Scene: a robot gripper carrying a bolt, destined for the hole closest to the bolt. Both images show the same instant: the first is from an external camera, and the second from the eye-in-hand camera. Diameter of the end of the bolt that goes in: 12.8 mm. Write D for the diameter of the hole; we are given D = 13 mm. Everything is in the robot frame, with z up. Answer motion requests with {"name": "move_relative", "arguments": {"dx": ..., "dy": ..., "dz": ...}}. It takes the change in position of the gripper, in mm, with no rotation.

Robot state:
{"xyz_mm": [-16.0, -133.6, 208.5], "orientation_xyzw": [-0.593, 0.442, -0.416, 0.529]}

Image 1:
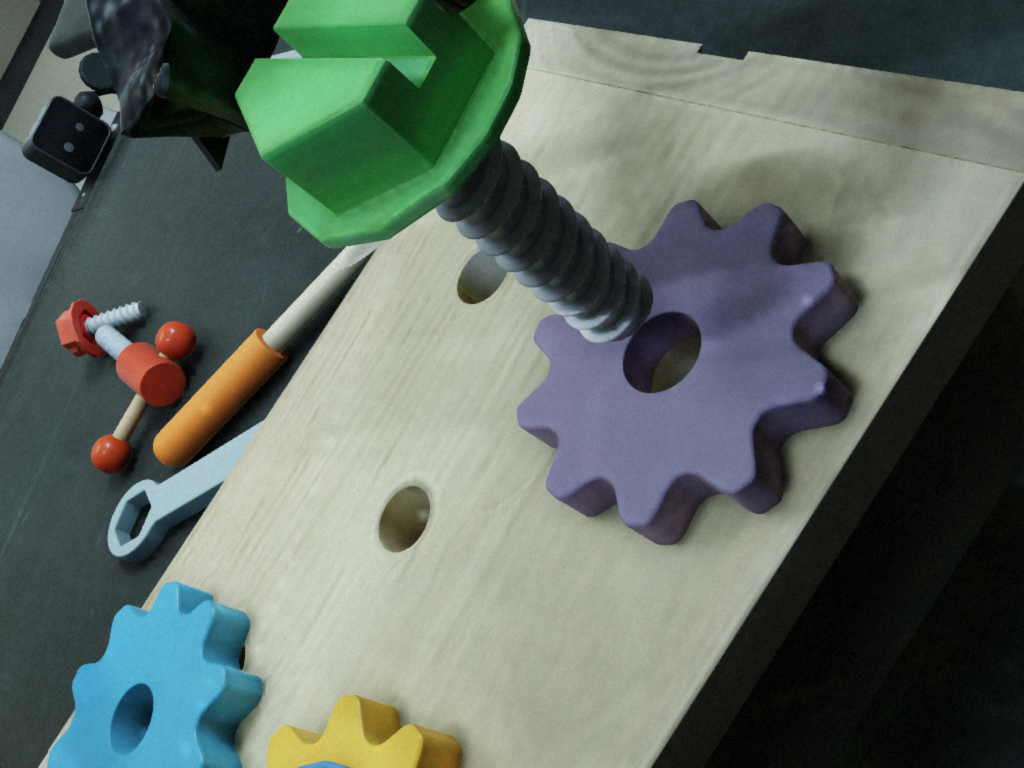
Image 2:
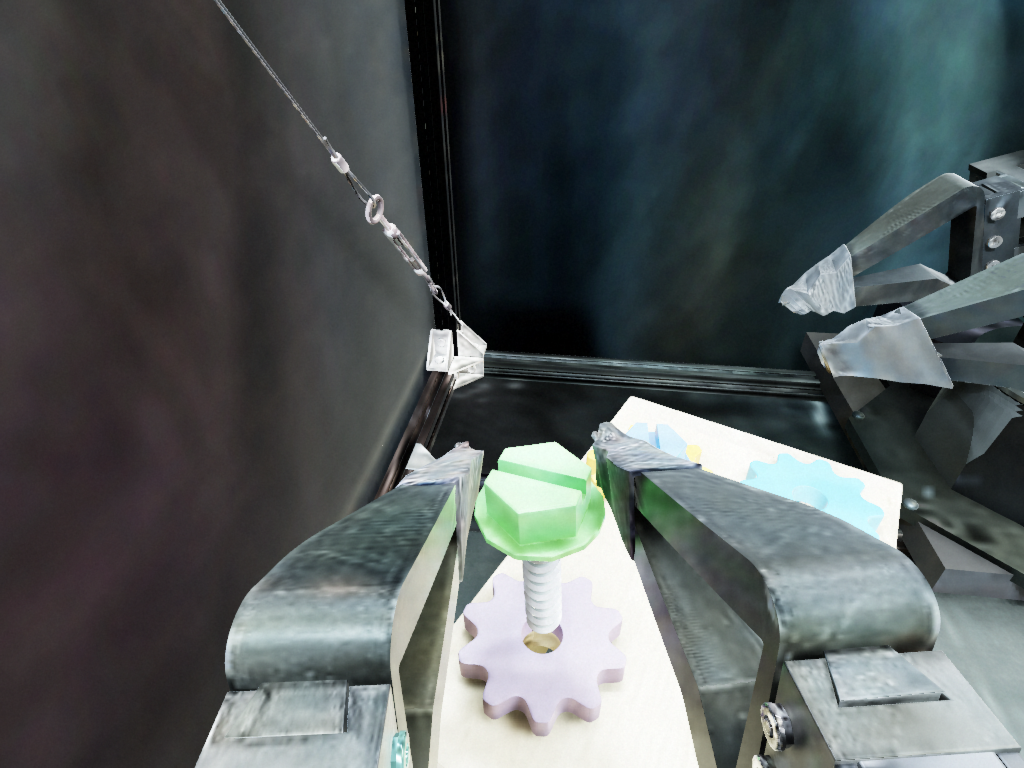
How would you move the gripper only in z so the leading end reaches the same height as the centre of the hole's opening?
{"name": "move_relative", "arguments": {"dx": 0.0, "dy": 0.0, "dz": -10.9}}
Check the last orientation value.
[-0.593, 0.442, -0.416, 0.529]
